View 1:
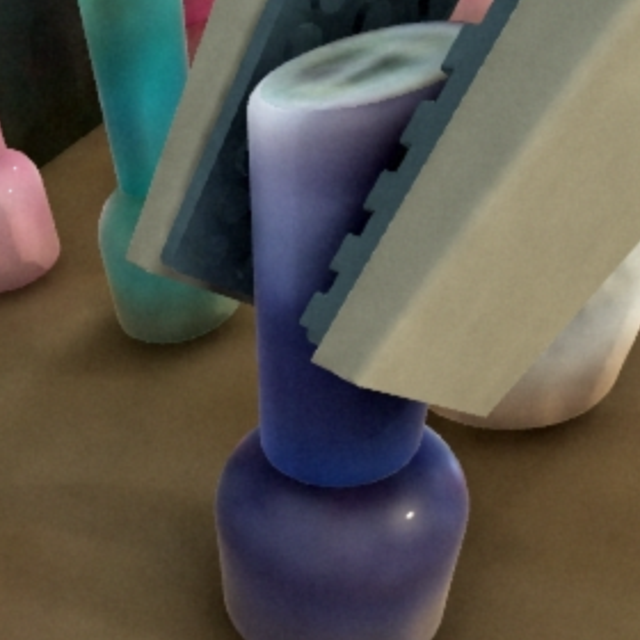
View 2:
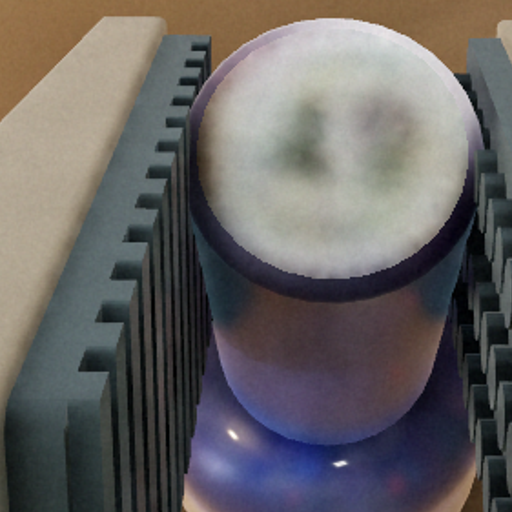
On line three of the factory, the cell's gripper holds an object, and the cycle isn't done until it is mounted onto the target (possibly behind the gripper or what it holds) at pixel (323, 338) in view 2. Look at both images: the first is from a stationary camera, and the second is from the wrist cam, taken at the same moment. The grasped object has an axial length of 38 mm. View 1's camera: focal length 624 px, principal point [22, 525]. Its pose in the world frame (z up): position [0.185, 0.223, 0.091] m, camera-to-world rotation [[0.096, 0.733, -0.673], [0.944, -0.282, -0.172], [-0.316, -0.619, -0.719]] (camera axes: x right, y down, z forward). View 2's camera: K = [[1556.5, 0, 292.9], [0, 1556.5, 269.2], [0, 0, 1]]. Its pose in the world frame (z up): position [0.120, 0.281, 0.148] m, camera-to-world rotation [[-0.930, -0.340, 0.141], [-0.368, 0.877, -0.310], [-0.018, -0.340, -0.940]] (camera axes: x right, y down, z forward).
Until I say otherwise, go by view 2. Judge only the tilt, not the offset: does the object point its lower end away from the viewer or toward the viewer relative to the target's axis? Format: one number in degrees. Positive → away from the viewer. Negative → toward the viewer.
+1
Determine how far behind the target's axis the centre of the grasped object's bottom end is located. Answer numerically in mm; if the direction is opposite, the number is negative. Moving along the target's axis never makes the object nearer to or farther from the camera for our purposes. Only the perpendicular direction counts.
-0.5
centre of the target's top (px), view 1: [335, 447]
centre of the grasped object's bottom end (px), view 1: [336, 438]
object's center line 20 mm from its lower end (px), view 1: [349, 281]
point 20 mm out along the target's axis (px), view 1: [344, 296]
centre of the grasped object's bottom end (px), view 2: [327, 341]
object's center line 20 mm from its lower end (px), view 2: [329, 256]
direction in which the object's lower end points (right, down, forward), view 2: [0.01, 0.32, 0.95]
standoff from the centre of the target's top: 0.9 mm
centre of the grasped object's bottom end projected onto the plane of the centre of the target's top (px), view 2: [327, 344]
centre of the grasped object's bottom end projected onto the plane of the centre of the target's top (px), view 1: [336, 443]
